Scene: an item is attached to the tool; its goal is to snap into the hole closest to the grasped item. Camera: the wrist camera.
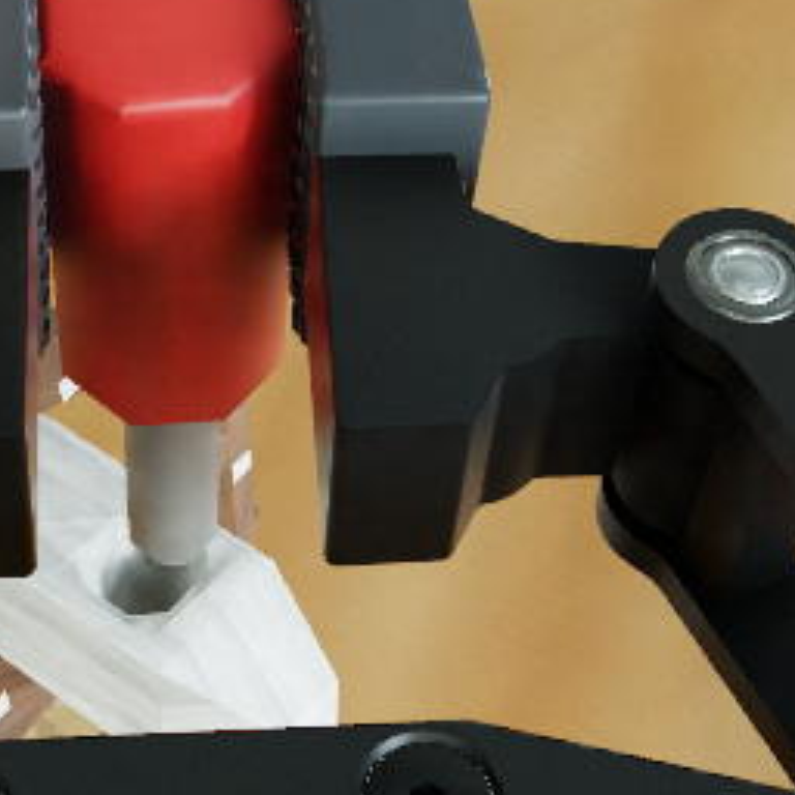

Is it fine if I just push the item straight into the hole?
Not yet. Tilt the item's tail end 11° farther from the camera, pivoting on its lower end. Shift the item 2.1 mm left and 5.1 mm farther from the camera. Then push it straight in.

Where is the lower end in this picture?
[172, 549]

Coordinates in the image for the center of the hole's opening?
[144, 565]

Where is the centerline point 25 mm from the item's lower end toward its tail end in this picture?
[170, 353]

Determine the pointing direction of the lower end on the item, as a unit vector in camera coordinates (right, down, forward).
[-0.01, 0.61, 0.79]

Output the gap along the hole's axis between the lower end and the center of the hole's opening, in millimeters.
7.9

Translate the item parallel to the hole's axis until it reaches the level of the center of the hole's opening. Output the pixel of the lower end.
[175, 619]
